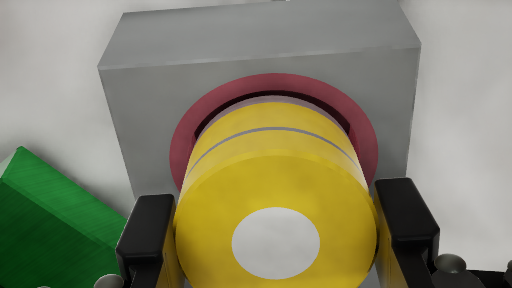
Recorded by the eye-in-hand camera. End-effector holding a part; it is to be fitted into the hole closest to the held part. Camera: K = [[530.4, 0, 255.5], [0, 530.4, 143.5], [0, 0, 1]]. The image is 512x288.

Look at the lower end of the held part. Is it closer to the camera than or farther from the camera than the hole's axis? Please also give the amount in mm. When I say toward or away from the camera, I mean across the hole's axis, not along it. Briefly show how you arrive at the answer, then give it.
Leading end at (272, 172), hole at (273, 164)
Gap along the axis ≈ 7.3 mm
Pushed straight in, it lands at (271, 153)
Its miss has a component of 11.6 px closer to the camera
Scale that way ≈ 3.27 px/mm
Offset = 11.6 / 3.27 = 3.5 mm
Answer: 3.5 mm closer
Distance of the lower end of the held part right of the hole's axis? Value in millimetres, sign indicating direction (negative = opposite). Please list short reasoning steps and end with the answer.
Leading end at (272, 172), hole at (273, 164)
Gap along the axis ≈ 7.3 mm
Pushed straight in, it lands at (271, 153)
Its miss has a component of 1.2 px left
Scale that way ≈ 4.16 px/mm
Offset = 1.2 / 4.16 = 0.3 mm
Answer: -0.3
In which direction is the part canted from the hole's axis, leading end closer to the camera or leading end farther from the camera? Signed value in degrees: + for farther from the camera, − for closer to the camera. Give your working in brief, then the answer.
If it were straight, the part would be seen about 40° from end-on
It's seen about 29° from end-on
Its rear end leans 40 - 29 = 11° closer to the camera, so its leading end points farther from the camera
Answer: 11
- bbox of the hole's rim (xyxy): [187, 90, 360, 225]
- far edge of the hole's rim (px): (276, 226)
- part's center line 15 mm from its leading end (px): (274, 208)
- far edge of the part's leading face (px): (276, 240)
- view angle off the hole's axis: 39°
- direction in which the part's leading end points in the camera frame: [0.01, -0.44, 0.90]
